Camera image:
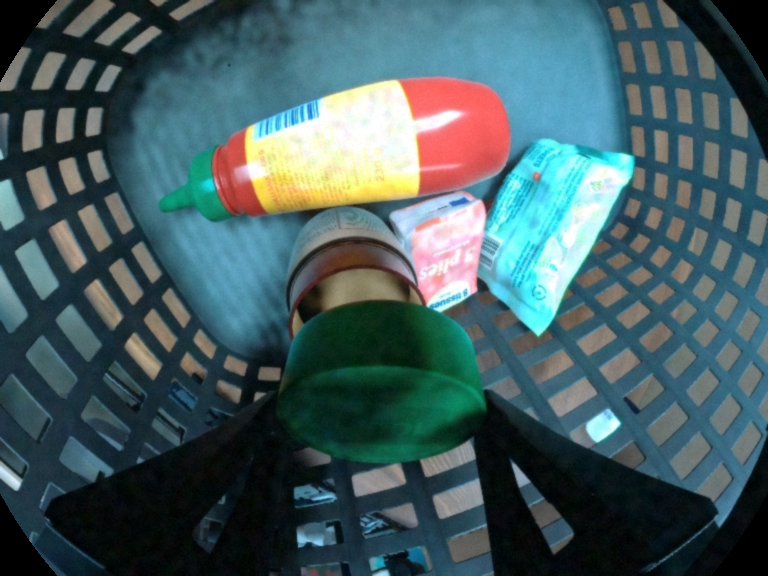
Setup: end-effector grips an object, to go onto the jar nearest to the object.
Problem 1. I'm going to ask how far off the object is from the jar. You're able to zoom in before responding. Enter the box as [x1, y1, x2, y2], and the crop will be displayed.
[210, 190, 520, 500]
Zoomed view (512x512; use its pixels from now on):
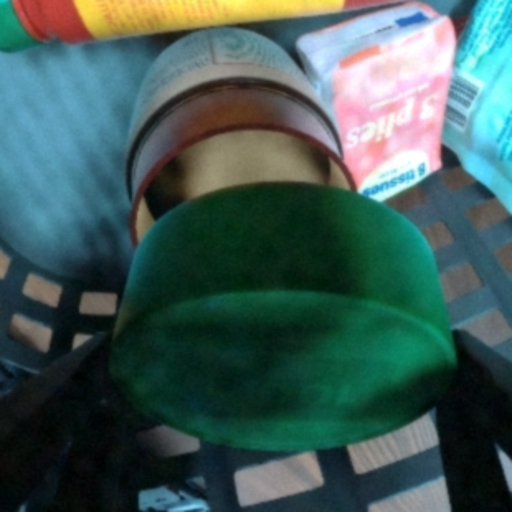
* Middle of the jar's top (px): [247, 230]
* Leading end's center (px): [283, 298]
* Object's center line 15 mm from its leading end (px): [283, 356]
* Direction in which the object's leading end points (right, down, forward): [0.01, -0.60, 0.80]
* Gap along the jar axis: 22.8 mm
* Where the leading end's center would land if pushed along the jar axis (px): [267, 235]
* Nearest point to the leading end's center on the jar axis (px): [261, 292]
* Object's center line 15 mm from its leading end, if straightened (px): [298, 349]
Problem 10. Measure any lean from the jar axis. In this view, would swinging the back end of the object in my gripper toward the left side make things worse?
Yes
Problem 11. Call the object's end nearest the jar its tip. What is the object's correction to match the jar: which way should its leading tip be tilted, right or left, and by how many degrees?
Left, 12 degrees
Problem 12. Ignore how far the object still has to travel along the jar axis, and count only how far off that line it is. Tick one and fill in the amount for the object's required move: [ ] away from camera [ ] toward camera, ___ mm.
Toward camera, 3.2 mm
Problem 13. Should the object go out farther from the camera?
No
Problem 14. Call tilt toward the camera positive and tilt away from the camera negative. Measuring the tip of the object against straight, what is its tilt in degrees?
+6°
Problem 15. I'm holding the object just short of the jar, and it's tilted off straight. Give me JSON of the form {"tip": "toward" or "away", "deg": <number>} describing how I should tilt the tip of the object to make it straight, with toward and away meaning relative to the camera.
{"tip": "away", "deg": 6}
